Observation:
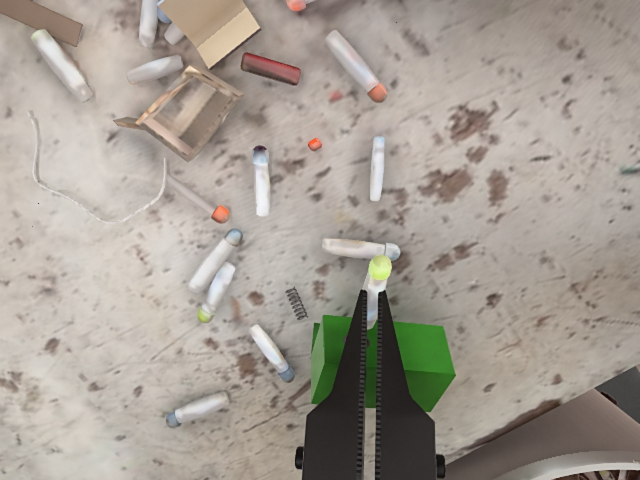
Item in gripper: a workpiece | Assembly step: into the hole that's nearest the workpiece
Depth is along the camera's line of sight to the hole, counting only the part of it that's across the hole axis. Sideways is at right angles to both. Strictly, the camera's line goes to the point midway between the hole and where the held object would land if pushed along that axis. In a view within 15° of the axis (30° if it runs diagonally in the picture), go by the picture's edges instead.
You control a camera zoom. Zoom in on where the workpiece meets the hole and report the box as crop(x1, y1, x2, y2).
crop(300, 260, 430, 390)
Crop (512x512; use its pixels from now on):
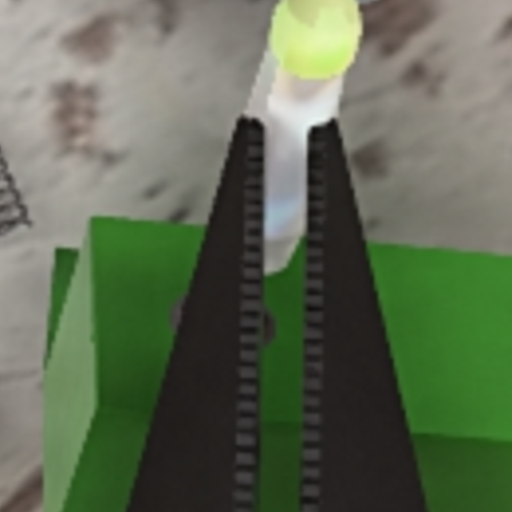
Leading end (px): (251, 267)
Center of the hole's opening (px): (223, 322)
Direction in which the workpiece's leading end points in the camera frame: [-0.09, 0.72, 0.69]
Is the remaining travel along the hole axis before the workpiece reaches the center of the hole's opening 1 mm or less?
No
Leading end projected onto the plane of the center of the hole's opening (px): (240, 296)
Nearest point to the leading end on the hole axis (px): (234, 293)
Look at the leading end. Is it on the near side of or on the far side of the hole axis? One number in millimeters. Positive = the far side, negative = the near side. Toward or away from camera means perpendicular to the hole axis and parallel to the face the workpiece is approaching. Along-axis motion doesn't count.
3.0
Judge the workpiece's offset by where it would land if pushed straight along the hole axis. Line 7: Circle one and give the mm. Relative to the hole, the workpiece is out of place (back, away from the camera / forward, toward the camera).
Back, away from the camera, 3.0 mm
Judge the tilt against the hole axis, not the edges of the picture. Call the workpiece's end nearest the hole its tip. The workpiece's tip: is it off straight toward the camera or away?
Away, by 2°.
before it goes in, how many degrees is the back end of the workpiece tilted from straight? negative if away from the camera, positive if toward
+2°
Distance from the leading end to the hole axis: 3.0 mm
